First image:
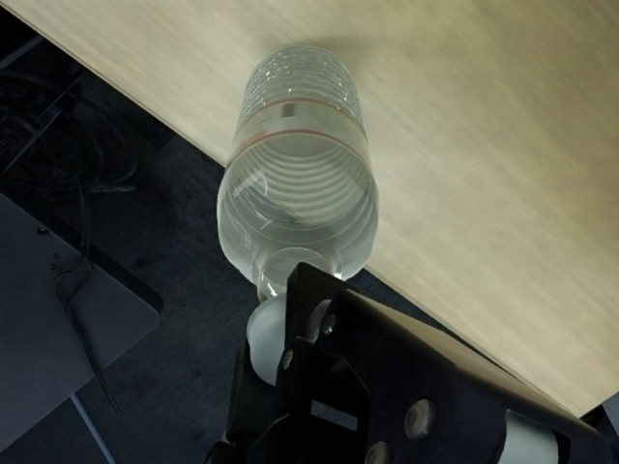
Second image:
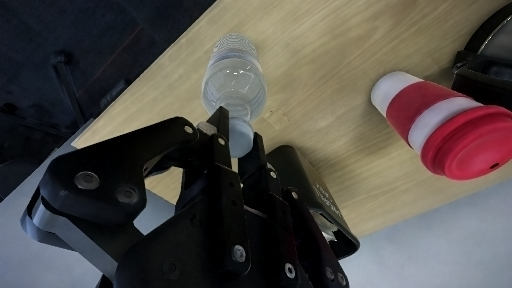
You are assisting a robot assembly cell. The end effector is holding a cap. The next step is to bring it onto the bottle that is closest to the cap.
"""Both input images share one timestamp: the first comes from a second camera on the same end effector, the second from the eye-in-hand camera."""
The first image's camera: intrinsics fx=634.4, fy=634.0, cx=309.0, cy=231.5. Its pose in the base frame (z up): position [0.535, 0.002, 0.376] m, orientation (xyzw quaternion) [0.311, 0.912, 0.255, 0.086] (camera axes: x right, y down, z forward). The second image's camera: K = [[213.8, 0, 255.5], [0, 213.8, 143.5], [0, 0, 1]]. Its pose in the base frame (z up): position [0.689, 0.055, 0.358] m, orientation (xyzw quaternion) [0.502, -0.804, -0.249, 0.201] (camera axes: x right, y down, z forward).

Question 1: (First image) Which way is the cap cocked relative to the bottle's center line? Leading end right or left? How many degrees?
4.0 deg left
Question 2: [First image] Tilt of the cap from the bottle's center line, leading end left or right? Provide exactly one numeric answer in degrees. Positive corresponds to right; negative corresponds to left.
-4.0
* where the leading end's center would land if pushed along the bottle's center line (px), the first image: (297, 278)
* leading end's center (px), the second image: (234, 133)
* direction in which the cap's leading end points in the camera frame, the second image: [-0.03, -0.65, 0.76]
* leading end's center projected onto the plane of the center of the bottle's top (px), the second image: (234, 115)
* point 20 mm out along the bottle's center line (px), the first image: (295, 317)
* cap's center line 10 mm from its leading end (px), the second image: (233, 142)
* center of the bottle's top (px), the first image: (296, 279)
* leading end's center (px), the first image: (296, 329)
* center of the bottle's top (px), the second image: (234, 115)
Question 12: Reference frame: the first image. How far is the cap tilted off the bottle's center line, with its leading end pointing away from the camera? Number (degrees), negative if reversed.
-1.2
